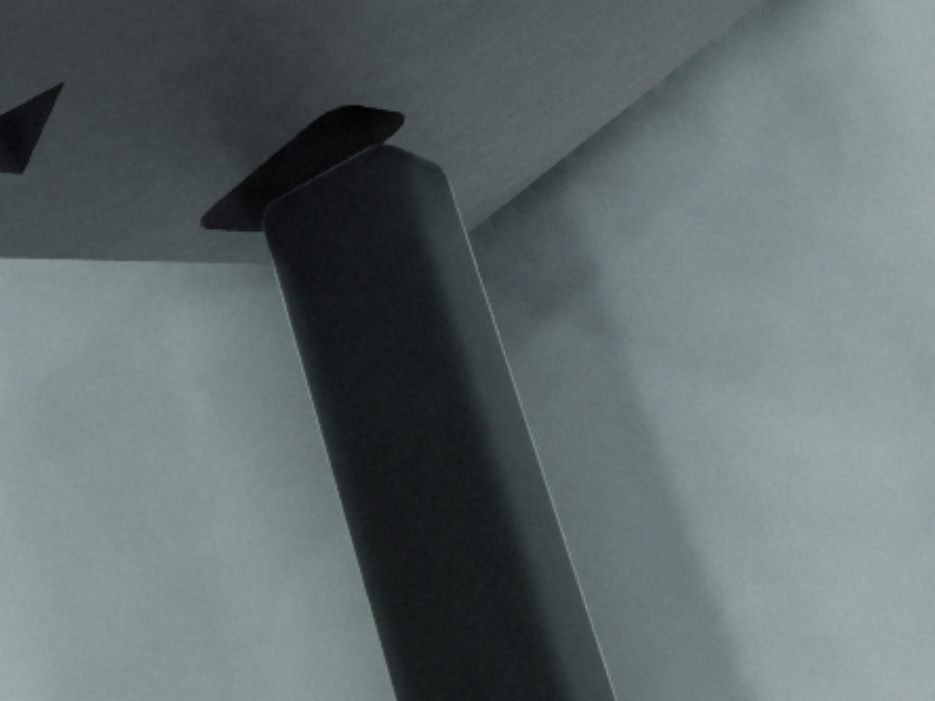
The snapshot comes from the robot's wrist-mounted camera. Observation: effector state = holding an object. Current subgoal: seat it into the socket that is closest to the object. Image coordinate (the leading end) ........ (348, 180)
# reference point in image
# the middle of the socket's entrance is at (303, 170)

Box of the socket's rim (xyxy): [185, 101, 417, 233]
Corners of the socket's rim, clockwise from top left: (185, 228), (336, 101), (417, 114), (274, 233)
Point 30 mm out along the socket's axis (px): (500, 498)
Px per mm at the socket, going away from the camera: 4.5
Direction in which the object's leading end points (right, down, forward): [-0.30, -0.88, 0.36]
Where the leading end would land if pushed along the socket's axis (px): (325, 141)
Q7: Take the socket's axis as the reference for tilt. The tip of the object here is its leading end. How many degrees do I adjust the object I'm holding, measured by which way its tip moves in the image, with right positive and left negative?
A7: -13°
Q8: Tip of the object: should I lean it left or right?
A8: Left.
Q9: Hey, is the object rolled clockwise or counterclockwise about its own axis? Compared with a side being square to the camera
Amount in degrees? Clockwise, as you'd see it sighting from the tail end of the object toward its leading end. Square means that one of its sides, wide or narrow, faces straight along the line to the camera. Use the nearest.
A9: Counterclockwise, 30°
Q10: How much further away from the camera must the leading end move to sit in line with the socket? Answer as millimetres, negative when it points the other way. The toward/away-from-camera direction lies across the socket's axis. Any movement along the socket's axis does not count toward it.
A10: 3.0
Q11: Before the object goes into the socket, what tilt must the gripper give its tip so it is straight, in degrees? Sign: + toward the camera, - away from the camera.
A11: +6°
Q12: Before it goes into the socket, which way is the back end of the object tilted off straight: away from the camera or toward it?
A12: The back end is tilted 6° toward the camera.
